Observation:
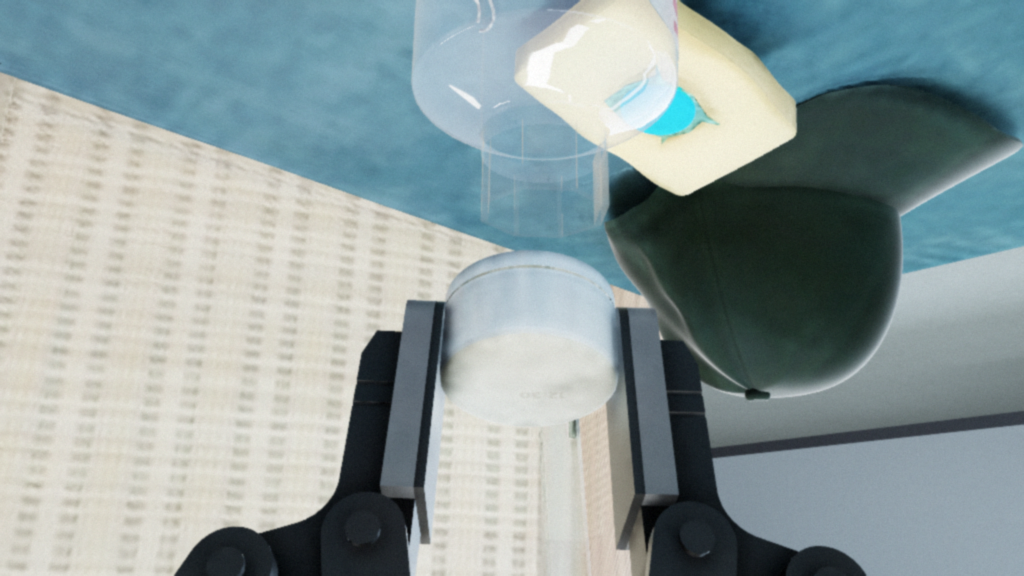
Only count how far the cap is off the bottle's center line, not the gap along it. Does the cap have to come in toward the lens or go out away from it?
out
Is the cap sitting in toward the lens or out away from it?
in
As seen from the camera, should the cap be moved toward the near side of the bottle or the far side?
far
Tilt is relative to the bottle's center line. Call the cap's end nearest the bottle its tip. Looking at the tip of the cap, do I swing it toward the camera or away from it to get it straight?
Toward
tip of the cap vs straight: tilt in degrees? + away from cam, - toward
+19.5°
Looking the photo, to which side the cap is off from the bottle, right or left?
Left
